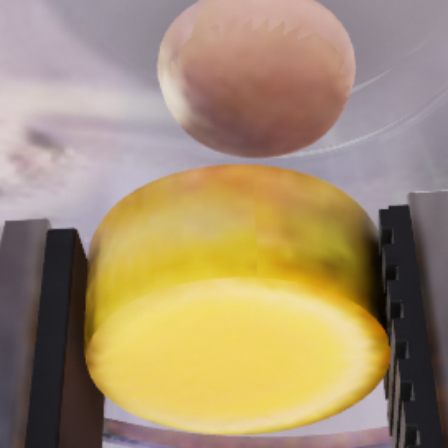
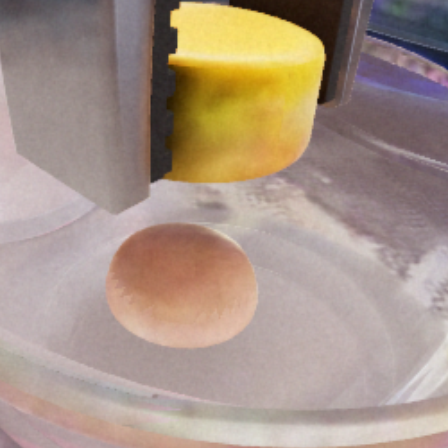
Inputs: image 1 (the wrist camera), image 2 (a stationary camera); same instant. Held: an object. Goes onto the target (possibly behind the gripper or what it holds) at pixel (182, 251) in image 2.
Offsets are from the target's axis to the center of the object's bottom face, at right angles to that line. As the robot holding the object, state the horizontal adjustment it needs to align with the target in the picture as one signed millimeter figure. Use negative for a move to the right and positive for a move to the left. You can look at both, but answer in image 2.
+1 mm
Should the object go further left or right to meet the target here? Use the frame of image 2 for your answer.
left
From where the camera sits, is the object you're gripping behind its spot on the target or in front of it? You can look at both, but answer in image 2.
Behind
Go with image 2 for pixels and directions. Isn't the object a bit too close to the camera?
No
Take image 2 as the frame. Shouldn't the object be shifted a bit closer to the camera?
Yes
